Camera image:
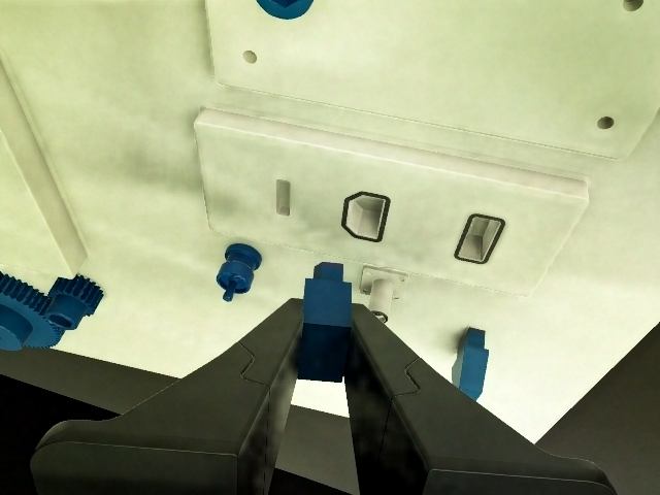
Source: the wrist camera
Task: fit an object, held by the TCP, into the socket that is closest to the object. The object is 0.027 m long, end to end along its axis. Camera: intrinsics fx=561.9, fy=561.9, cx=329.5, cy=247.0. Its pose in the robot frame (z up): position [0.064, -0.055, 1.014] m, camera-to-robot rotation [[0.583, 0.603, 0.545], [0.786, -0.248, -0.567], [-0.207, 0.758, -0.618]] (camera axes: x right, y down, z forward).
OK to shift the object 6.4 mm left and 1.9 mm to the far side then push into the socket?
Not yet. That move goes the wrong way. Swing the object's back end 8.2 degrees left and 14.7 degrees to the far side, pivoting on its leading end. Move the object 6.4 mm right and 1.9 mm to the far side. Then push it straight in.
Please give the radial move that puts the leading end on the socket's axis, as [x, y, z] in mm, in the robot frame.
[5.8, 3.3, 0.0]
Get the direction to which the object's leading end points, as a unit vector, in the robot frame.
[0.08, -0.28, -0.96]
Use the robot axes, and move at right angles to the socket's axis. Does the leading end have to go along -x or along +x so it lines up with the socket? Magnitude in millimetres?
+x, 5.8 mm
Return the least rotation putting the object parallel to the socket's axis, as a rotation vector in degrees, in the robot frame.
[16, 5, 0]
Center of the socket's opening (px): [364, 217]
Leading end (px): [326, 284]
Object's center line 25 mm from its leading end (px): [323, 350]
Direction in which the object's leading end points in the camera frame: [0.03, -0.61, 0.79]
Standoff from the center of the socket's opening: 30.6 mm
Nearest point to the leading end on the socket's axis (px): [346, 293]
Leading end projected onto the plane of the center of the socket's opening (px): [346, 208]
